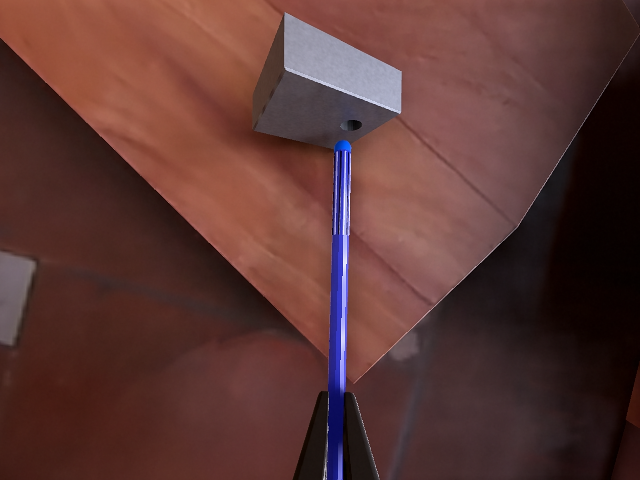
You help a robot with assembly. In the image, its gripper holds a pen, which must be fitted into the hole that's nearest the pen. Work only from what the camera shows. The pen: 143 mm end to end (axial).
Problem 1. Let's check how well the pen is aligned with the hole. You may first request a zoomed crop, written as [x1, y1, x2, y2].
[290, 70, 420, 200]
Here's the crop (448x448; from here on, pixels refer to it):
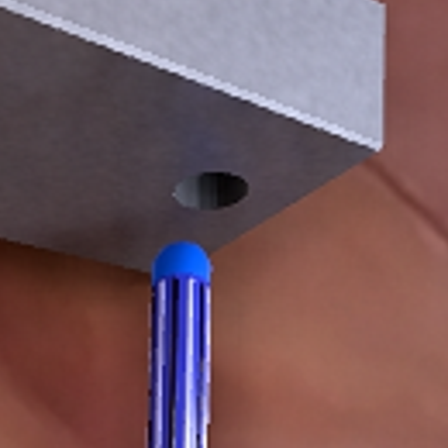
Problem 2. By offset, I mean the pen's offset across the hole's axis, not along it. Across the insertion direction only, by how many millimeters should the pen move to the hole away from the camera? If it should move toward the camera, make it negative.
-5 mm
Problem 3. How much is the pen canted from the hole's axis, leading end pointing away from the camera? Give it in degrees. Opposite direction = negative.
4
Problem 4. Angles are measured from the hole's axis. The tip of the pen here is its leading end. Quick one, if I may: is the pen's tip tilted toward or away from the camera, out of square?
Away
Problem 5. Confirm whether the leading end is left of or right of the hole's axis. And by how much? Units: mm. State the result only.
left, 3 mm
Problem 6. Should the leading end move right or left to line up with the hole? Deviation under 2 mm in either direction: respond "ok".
right
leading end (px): [181, 253]
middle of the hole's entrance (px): [211, 191]
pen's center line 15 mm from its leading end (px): [178, 379]
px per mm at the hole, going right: 9.2
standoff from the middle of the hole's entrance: 5 mm
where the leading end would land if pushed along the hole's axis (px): [181, 213]
